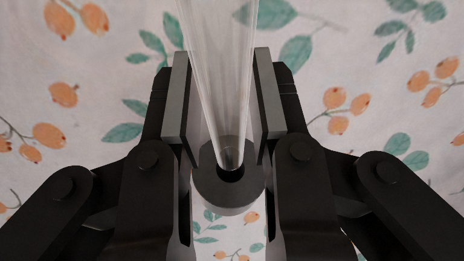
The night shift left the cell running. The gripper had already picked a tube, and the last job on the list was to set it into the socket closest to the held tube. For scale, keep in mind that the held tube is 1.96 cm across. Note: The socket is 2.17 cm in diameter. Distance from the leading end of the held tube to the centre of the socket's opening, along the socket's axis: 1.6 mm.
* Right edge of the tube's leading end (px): [242, 160]
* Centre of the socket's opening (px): [230, 168]
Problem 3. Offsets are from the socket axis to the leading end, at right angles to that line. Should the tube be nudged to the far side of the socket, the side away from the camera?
No
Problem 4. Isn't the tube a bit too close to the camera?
No
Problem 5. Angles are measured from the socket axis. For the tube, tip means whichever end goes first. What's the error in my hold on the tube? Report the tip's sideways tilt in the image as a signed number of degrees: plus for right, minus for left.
4°
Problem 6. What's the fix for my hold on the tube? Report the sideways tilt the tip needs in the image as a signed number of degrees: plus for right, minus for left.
-4°
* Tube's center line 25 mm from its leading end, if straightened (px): [232, 144]
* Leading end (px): [230, 158]
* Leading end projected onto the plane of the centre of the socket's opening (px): [229, 159]
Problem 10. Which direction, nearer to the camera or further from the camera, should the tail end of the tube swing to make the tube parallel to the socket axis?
Further
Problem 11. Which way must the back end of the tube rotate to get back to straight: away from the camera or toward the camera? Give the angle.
Away from the camera, 5°
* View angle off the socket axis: 19°
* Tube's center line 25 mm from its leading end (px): [229, 147]
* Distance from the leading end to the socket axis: 7.3 mm
